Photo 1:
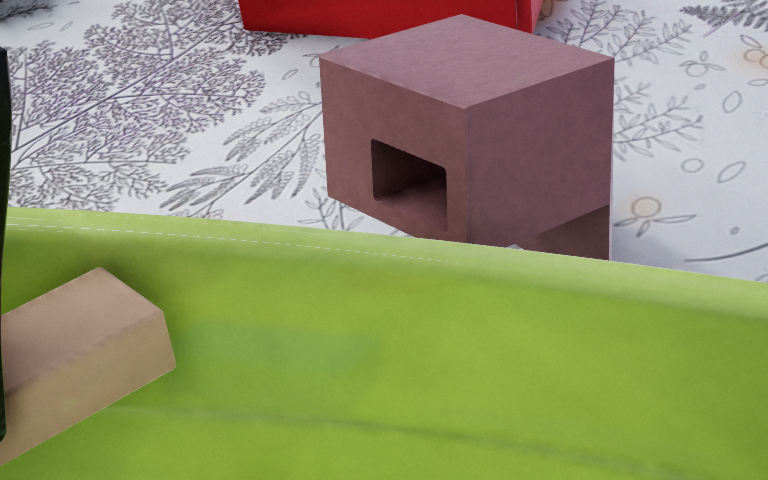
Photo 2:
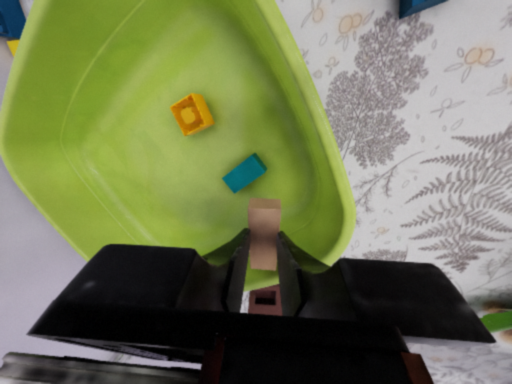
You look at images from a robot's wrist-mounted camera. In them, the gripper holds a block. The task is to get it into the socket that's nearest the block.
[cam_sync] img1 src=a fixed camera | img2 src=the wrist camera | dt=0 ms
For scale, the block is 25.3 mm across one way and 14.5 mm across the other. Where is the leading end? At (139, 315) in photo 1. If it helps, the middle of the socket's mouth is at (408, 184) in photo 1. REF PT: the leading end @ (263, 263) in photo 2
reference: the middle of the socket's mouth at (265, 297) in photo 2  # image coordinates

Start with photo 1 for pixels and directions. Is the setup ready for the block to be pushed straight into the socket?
Not yet. Swing the block's back end 7 degrees up in the image and 4 degrees closer to the camera, pivoting on its leading end. Turn it 2 degrees counterclockwise, as seen from its back end. Move the block 6.1 mm up in the image. Then slide it straight in.

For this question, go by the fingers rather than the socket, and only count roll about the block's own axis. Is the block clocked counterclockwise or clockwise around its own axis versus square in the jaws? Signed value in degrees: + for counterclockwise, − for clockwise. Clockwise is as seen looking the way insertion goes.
-2
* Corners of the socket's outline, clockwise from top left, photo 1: (370, 137), (446, 168), (447, 234), (373, 200)
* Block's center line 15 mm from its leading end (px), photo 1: (75, 348)
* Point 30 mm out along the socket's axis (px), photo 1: (306, 222)
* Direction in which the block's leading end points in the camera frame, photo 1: [0.76, -0.42, 0.50]
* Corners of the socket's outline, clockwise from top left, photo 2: (254, 289), (275, 290), (276, 305), (254, 303)
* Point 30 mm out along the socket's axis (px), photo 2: (265, 287)
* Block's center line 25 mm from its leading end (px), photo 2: (263, 246)
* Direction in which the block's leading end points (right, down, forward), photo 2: [0.01, 0.84, 0.54]
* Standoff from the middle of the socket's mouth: 75.4 mm
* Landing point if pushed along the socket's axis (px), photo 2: (262, 292)
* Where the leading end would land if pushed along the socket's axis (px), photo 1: (417, 209)
